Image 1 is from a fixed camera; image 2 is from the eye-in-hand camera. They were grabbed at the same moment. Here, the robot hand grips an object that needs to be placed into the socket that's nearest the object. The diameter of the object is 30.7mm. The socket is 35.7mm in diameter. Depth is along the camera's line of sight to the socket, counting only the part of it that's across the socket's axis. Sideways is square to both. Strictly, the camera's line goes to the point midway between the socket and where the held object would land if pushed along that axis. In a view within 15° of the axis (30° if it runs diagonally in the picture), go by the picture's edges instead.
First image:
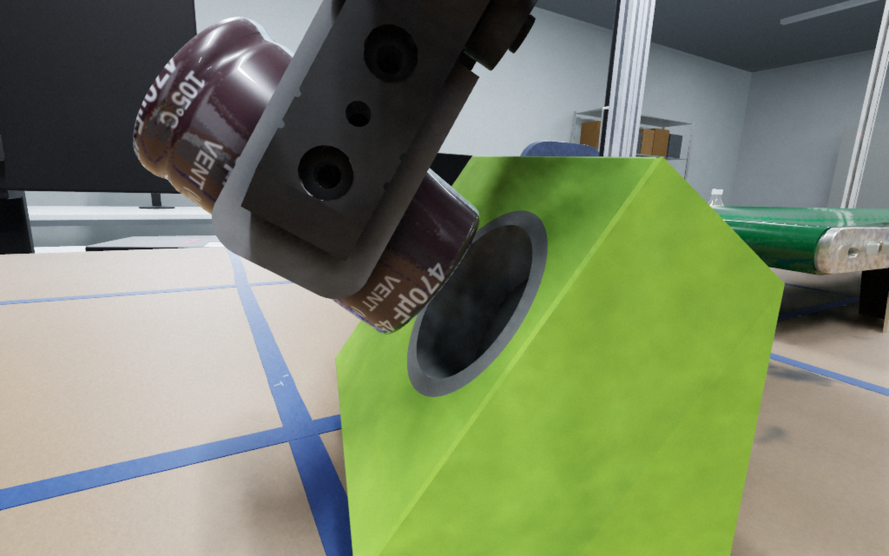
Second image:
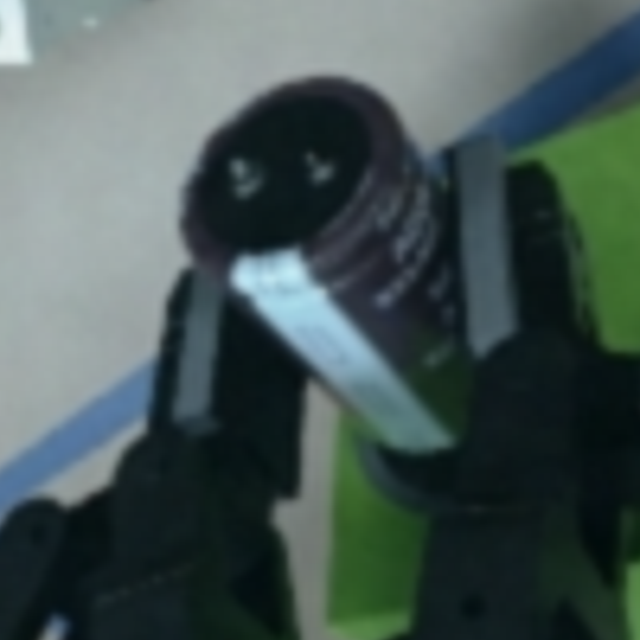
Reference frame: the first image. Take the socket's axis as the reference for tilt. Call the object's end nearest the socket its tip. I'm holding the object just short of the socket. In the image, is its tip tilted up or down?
Down
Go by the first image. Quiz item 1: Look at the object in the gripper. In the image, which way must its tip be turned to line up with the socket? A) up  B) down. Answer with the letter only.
A
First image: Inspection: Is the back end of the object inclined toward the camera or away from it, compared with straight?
The back end is inclined 8° away from the camera.
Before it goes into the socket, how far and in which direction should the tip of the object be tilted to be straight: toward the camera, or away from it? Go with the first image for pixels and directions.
8° away from the camera
